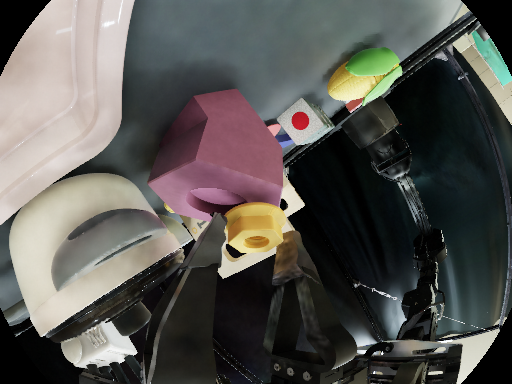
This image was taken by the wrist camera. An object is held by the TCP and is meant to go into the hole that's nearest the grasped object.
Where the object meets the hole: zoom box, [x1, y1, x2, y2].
[160, 90, 380, 310]
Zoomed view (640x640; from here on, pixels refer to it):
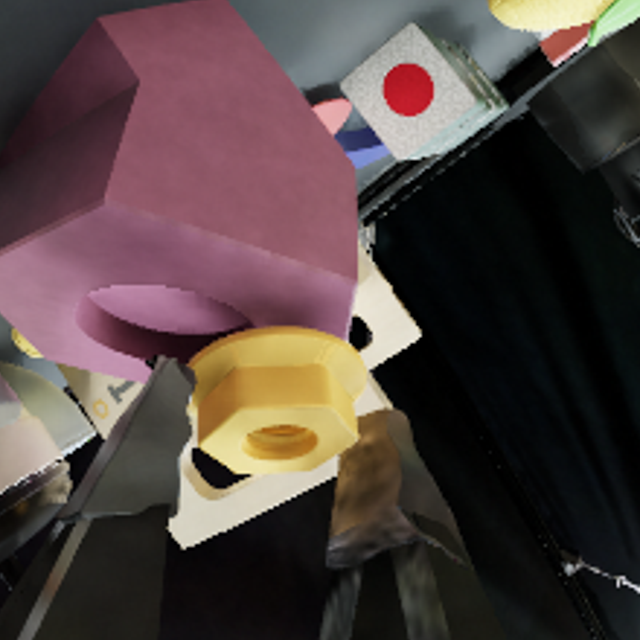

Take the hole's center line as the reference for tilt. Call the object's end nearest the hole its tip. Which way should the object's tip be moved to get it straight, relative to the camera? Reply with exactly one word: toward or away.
toward

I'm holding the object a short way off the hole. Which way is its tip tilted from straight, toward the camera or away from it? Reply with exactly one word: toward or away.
away

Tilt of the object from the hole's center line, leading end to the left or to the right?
Left

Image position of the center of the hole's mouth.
[164, 331]

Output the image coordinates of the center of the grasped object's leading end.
[274, 383]

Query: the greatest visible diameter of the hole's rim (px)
187 px

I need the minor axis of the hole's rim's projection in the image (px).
76 px

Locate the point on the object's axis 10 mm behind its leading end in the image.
[278, 429]

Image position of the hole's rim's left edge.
[74, 320]

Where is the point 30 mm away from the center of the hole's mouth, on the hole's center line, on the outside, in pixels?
[144, 484]

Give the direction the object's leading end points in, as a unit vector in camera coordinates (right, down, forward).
[-0.08, -0.74, 0.67]

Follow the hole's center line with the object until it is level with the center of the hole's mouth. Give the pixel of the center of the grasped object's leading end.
[276, 340]
